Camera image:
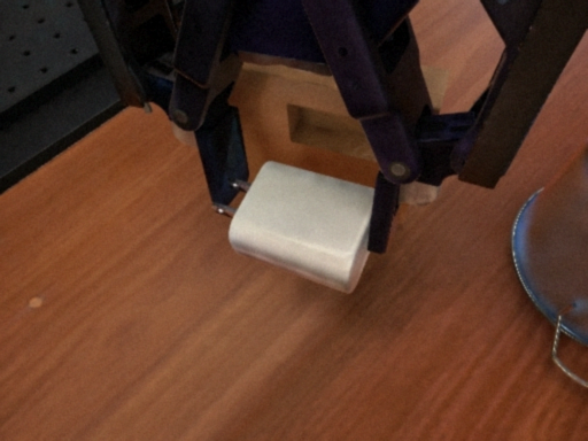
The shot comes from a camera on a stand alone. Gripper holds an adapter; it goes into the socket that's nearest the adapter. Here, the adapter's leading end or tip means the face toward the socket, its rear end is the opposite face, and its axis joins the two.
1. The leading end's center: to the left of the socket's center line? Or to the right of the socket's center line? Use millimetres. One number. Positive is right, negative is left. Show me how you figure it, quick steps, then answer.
Leading end at (328, 183), socket at (343, 135)
Gap along the axis ≈ 23.4 mm
Pushed straight in, it lands at (344, 139)
Its miss has a component of 1.7 px right
Scale that way ≈ 2.39 px/mm
Offset = 1.7 / 2.39 = 0.7 mm
Answer: +0.7
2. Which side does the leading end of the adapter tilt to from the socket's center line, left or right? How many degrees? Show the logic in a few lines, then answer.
Leading end at (328, 183)
30 mm back along its center line: (297, 247)
If it were straight, that would be at (304, 249)
The difference has a component of 7.0 px left
At about 2.71 px/mm, that's 7.0 / 2.71 = 2.6 mm
Its rear end leans asin(2.6 / 30) = 5° that way, so its leading end points right
Answer: right, 5°
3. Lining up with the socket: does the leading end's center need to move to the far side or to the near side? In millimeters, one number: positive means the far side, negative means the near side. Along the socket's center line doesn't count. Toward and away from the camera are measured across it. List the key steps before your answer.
Leading end at (328, 183), socket at (343, 135)
Gap along the axis ≈ 23.4 mm
Pushed straight in, it lands at (344, 139)
Its miss has a component of 2.7 px to the far side
Scale that way ≈ 1.5 px/mm
Offset = 2.7 / 1.5 = 1.8 mm
Answer: -1.8
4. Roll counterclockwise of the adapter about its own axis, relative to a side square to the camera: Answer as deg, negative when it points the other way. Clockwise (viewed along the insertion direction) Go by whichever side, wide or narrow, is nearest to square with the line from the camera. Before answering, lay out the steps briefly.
Across its leading end, its midline runs from (275, 169) to (385, 199)
Square to the camera, that would run from (274, 158) to (381, 209)
So it's rolled about 19° counterclockwise
Answer: +19
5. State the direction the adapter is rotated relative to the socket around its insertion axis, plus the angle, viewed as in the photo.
counterclockwise, 6°
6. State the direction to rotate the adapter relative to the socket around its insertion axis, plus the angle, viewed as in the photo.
clockwise, 6°
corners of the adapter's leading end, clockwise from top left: (271, 157), (385, 187), (385, 210), (279, 180)
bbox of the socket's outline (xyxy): [286, 102, 406, 166]
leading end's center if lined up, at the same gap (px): (327, 180)
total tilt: 5°
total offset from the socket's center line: 2.0 mm
